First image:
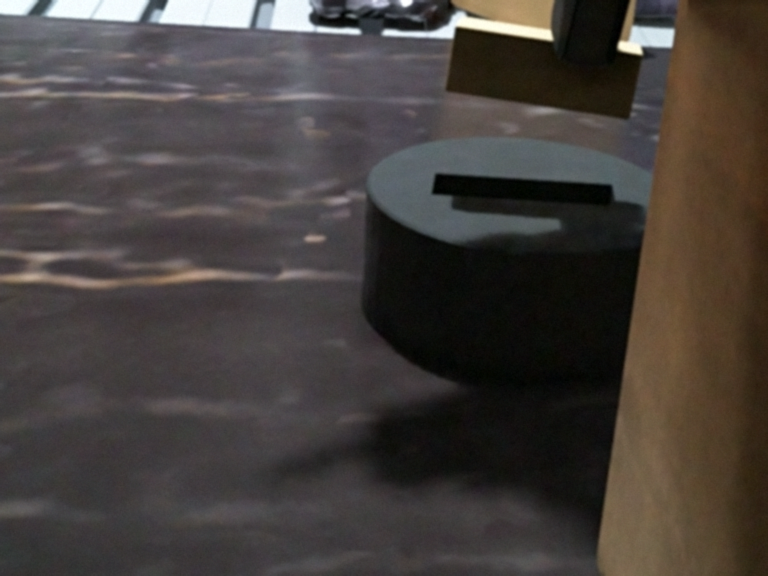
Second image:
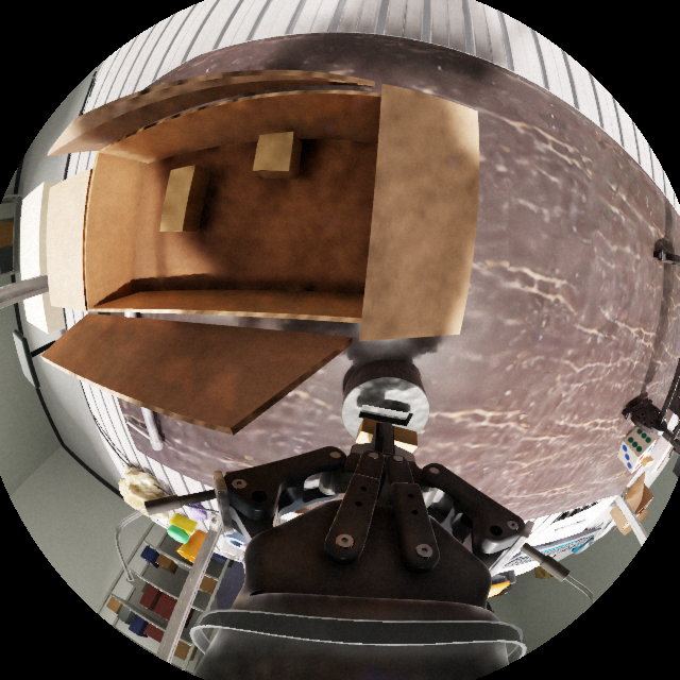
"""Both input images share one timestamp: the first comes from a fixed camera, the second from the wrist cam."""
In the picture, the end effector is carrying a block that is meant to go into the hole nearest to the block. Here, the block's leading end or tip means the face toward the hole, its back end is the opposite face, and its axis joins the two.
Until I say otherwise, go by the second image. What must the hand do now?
Tilt the block's back end 6° right and 4° towards the camera, pivoting on its leading end. Twist it 3° counterclockwise, as seen from its back end. Shift the block 0.6 mm left and 3.7 mm away from the camera. Then slide it straight in.
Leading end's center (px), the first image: [537, 100]
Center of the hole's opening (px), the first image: [523, 189]
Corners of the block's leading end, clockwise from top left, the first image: [447, 80], [627, 108], [631, 120], [445, 91]
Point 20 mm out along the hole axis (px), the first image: [531, 107]
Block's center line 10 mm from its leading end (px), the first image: [545, 56]
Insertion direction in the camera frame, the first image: [-0.06, 0.90, 0.43]
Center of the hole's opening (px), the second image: [385, 415]
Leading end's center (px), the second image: [387, 430]
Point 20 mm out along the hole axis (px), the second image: [387, 431]
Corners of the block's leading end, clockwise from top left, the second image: [363, 416], [417, 431], [410, 442], [358, 428]
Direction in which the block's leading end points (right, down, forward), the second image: [0.21, -0.41, 0.89]
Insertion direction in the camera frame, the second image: [0.11, -0.34, 0.93]
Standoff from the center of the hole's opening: 23.1 mm
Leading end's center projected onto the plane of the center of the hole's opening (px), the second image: [386, 412]
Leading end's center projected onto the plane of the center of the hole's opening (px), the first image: [527, 195]
